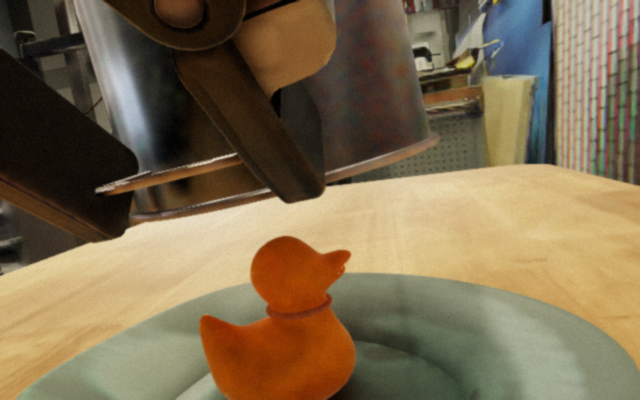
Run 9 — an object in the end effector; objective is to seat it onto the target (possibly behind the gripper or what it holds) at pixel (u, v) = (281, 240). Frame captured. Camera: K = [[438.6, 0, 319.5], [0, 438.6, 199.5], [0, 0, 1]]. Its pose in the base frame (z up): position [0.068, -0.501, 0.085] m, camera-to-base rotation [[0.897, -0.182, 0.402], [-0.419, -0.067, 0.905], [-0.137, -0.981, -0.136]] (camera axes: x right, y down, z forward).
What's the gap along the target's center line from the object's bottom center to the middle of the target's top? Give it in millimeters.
20.5 mm

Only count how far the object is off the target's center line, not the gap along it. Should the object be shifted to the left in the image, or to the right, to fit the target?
It should be shifted to the left.

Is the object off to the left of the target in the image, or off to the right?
It's off to the right.

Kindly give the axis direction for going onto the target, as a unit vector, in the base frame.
[0.00, 0.00, -1.00]

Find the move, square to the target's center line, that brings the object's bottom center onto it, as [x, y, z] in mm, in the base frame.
[-5.0, 1.2, 0.0]

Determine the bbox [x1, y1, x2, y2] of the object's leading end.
[131, 138, 440, 225]

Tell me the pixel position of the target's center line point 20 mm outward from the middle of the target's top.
(272, 179)

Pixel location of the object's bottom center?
(288, 175)

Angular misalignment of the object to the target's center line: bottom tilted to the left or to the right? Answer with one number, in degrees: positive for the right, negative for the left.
+7

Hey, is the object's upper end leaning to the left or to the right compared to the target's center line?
Left

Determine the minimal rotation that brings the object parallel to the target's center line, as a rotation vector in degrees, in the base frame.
[1, 6, 0]

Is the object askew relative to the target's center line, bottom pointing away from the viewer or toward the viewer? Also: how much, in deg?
1 degree away

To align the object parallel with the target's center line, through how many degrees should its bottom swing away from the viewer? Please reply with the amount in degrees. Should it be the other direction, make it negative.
-1

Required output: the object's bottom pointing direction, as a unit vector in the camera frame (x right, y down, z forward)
[0.25, 0.96, 0.16]

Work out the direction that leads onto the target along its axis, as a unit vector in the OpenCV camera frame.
[0.14, 0.98, 0.14]

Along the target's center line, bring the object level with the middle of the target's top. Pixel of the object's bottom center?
(297, 238)

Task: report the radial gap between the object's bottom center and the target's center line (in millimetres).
5.1
